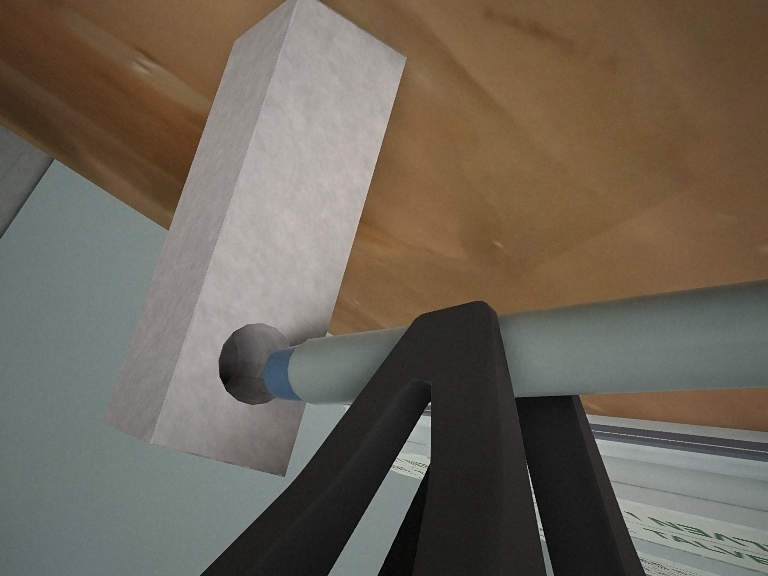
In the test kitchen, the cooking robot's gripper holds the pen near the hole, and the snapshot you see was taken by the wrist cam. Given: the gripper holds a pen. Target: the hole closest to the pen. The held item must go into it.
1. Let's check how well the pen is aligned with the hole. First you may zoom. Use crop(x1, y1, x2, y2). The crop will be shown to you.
crop(170, 270, 390, 490)
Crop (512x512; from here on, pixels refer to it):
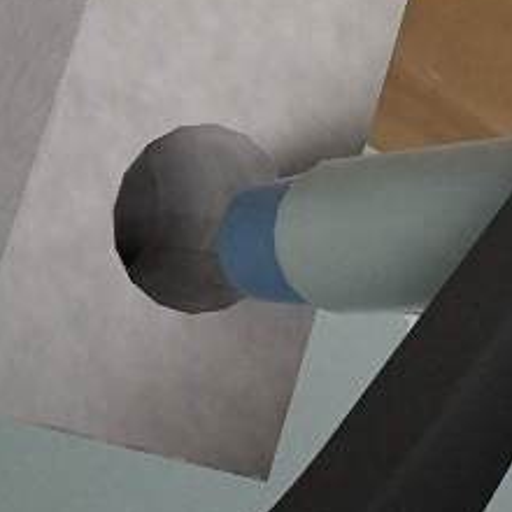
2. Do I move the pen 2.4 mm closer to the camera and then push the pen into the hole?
No. Swing the pen's tail end 7° down in the image and 10° closer to the camera, pivoting on its leading end. Then make that move, and push it straight in.
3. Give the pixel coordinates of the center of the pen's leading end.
[265, 242]
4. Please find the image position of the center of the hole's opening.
[203, 218]
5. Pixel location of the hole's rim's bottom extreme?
[189, 314]
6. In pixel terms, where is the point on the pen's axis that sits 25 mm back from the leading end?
[453, 226]
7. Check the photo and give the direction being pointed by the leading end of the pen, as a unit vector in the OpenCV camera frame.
[-0.70, 0.13, 0.70]
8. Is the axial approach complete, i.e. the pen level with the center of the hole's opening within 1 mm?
no
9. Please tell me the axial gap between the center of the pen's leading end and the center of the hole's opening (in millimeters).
9.0 mm
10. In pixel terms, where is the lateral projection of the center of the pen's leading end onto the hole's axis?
[244, 223]
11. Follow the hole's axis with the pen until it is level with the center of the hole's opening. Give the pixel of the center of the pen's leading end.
[224, 237]
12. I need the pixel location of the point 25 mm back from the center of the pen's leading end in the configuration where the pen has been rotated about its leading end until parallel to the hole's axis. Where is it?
[405, 261]
